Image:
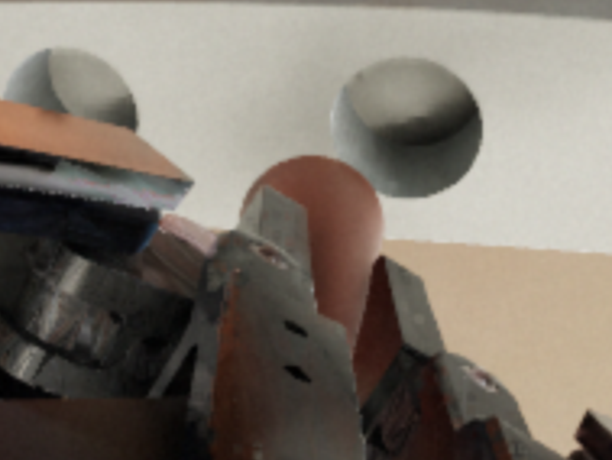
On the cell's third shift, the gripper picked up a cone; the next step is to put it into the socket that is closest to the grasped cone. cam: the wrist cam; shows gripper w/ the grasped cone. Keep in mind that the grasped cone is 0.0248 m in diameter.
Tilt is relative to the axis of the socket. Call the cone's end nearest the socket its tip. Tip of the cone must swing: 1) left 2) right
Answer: 2

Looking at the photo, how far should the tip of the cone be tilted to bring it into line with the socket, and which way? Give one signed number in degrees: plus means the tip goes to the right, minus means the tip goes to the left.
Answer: 7°

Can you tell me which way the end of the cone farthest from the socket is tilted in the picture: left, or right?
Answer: Right

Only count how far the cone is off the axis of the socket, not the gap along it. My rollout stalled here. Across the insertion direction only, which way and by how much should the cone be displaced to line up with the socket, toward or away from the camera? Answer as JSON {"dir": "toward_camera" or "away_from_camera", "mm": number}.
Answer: {"dir": "toward_camera", "mm": 8}

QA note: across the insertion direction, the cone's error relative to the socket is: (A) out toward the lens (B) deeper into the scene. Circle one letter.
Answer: B

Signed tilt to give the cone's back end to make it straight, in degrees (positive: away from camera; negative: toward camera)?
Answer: +13°

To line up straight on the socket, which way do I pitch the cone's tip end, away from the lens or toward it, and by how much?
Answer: Toward the lens, 13°

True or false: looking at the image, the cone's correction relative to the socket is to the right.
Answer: True
